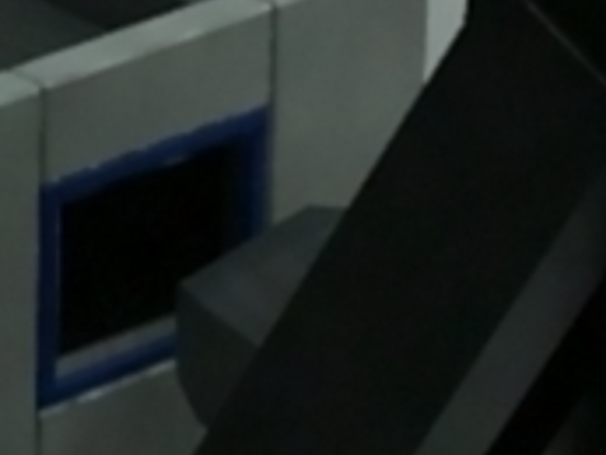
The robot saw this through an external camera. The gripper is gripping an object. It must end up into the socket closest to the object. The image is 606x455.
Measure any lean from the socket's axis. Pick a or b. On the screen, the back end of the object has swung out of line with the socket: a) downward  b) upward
a

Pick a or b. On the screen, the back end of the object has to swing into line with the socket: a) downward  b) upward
b

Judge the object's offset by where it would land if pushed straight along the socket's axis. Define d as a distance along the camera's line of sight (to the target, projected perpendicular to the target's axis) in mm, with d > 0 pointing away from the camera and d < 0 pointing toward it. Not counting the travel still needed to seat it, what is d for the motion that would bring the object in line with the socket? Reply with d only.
-3.0

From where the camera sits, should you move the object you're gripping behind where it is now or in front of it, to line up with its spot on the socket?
In front

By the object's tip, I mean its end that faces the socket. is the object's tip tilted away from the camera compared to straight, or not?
no

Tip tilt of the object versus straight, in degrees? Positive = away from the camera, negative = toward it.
-7°

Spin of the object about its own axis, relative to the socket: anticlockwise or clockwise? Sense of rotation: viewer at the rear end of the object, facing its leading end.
anticlockwise

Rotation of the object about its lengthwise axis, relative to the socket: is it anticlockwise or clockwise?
anticlockwise
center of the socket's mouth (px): (155,258)
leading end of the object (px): (241,289)
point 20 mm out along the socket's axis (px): (407,384)
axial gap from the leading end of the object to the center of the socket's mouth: 4.0 mm
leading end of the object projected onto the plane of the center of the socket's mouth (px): (192,264)
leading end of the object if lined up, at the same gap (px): (204,282)
